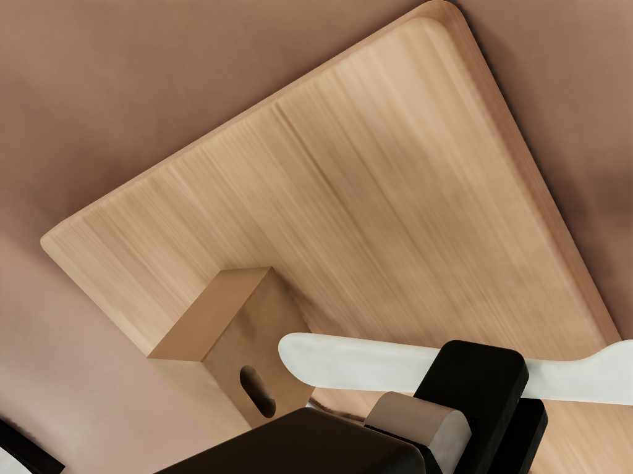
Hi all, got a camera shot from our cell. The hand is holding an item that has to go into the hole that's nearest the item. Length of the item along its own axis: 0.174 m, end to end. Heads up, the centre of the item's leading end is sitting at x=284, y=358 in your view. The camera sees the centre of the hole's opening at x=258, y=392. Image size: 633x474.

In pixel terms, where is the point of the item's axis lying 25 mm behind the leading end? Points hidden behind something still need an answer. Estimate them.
x=343, y=363

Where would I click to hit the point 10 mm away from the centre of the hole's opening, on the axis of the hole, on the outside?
x=280, y=394

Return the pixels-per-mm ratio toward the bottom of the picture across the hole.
2.9

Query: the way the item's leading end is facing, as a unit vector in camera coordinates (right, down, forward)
[-0.79, 0.08, 0.60]

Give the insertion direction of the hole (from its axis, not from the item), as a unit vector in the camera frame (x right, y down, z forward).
[-0.81, 0.09, 0.58]

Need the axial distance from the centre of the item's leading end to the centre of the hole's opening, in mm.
10.8

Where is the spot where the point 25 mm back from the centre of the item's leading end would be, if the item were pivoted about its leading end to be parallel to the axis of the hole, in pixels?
x=344, y=361

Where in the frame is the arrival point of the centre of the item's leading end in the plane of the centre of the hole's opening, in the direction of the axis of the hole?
x=261, y=357

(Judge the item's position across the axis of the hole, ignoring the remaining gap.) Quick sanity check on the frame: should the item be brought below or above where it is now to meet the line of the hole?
Below

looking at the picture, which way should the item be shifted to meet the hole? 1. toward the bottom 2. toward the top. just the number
1

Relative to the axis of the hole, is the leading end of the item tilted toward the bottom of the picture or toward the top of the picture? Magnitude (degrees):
1.4° up

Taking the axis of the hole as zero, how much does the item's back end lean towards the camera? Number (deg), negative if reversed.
+1.2
